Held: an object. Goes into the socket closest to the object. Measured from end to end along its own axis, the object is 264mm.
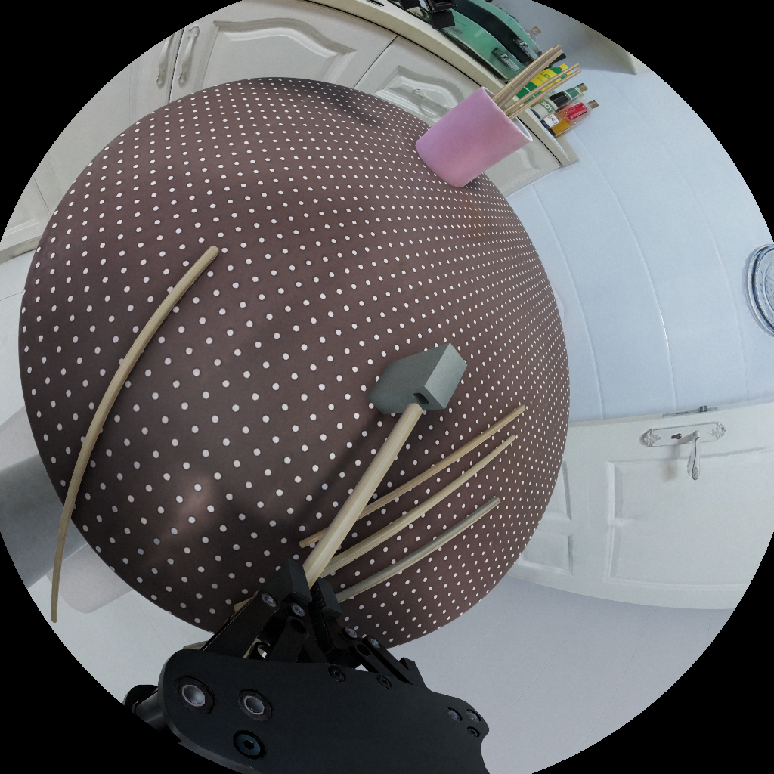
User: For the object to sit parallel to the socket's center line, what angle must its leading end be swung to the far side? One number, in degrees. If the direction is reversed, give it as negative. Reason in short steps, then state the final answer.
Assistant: If it were straight, the object would be seen about 63° from end-on
It's seen about 56° from end-on
Its rear end leans 63 - 56 = 7° to the near side, so its leading end points to the far side
Answer: -7

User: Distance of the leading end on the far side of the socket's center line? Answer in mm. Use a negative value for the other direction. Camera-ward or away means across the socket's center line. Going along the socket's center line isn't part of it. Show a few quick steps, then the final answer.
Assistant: Leading end at (416, 406), socket at (420, 398)
Gap along the axis ≈ 6.3 mm
Pushed straight in, it lands at (422, 396)
Its miss has a component of 3.1 px to the near side
Scale that way ≈ 1.0 px/mm
Offset = 3.1 / 1.0 = 3.1 mm
Answer: -3.1

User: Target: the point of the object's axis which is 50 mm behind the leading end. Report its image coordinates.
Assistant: (360, 495)

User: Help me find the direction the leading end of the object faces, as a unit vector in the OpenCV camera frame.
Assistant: [0.49, -0.67, 0.56]

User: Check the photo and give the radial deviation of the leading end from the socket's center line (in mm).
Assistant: 3.2 mm
